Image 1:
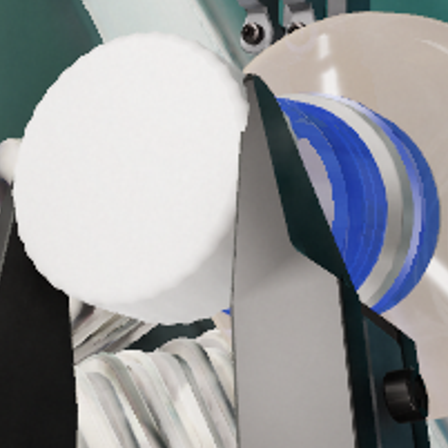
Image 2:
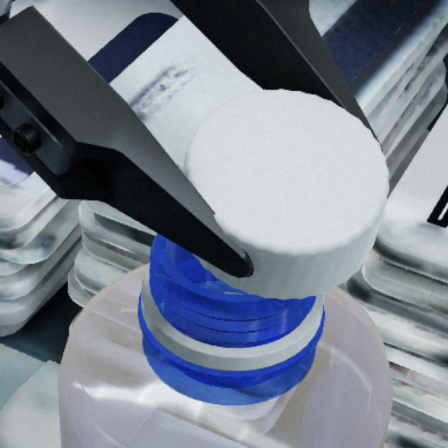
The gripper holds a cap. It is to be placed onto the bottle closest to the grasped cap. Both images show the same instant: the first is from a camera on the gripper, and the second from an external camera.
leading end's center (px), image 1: (180, 191)
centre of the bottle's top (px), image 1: (246, 208)
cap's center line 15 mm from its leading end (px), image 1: (120, 162)
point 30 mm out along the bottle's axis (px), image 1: (109, 202)
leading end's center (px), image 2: (277, 216)
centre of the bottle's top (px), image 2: (236, 244)
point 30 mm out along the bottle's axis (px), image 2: (246, 116)
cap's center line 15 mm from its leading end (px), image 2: (288, 166)
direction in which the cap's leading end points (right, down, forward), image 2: [-0.11, 0.56, 0.82]
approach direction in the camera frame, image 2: [-0.06, 0.73, 0.68]
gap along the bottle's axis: 6 mm
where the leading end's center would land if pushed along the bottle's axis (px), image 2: (274, 239)
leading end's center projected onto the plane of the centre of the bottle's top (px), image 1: (204, 193)
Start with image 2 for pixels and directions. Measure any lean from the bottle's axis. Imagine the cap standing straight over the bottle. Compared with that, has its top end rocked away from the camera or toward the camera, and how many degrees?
Toward the camera, 13 degrees.
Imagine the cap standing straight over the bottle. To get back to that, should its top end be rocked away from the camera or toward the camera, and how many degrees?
Away from the camera, 13 degrees.
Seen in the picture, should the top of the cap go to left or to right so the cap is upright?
left
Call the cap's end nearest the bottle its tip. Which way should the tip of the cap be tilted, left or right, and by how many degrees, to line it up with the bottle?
Right, 4 degrees
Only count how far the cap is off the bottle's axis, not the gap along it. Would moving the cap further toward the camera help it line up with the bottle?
Yes
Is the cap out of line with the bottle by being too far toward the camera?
No
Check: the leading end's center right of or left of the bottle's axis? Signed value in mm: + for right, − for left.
7
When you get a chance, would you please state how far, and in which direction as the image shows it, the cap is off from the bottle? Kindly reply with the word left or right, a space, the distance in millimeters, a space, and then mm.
right 7 mm
